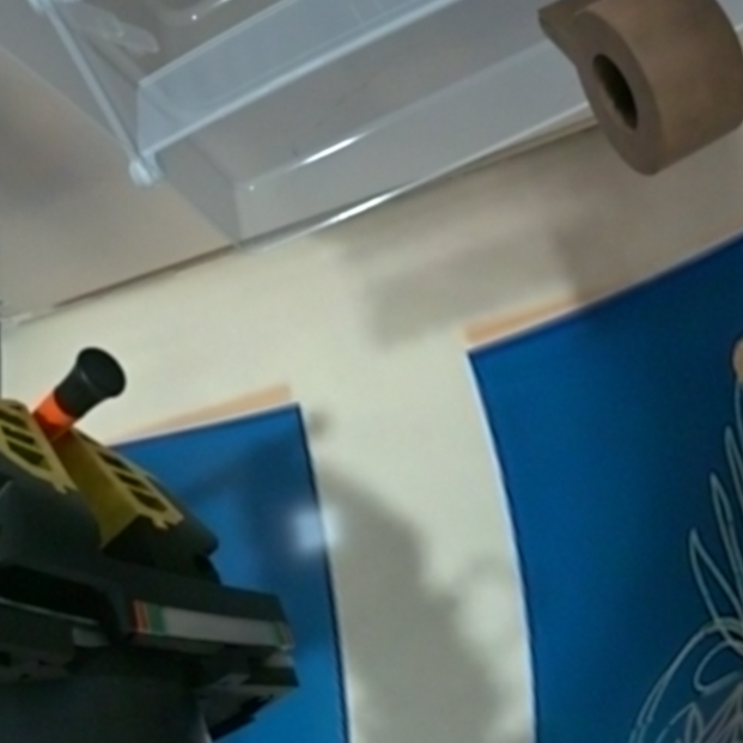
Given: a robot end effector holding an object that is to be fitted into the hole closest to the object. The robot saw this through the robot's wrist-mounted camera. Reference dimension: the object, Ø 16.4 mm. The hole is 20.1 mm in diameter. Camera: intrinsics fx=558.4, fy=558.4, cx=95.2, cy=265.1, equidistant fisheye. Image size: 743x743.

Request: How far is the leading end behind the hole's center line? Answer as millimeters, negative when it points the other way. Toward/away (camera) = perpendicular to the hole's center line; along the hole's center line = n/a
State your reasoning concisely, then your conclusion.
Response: Leading end at (104, 369), hole at (614, 93)
Gap along the axis ≈ 149.5 mm
Pushed straight in, it lands at (653, 132)
Its miss has a component of 19.3 px toward the viewer
Scale that way ≈ 1.66 px/mm
Offset = 19.3 / 1.66 = 11.6 mm
=> -11.6
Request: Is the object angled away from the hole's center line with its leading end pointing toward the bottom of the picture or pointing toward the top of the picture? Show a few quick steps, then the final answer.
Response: Leading end at (104, 369)
30 mm back along its center line: (47, 422)
If it were straight, that would be at (27, 395)
The difference has a component of 32.1 px toward the bottom of the picture
At about 3.26 px/mm, that's 32.1 / 3.26 = 9.8 mm
Its back end leans asin(9.8 / 30) = 19° that way, so its leading end points toward the top of the picture
=> Up
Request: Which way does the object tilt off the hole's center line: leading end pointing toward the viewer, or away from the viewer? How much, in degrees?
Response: 4° toward
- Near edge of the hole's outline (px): (628, 84)
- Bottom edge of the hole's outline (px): (632, 133)
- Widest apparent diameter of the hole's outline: 87 px
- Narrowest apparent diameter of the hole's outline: 31 px
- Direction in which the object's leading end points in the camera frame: [0.57, -0.65, -0.50]
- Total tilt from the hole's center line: 20°
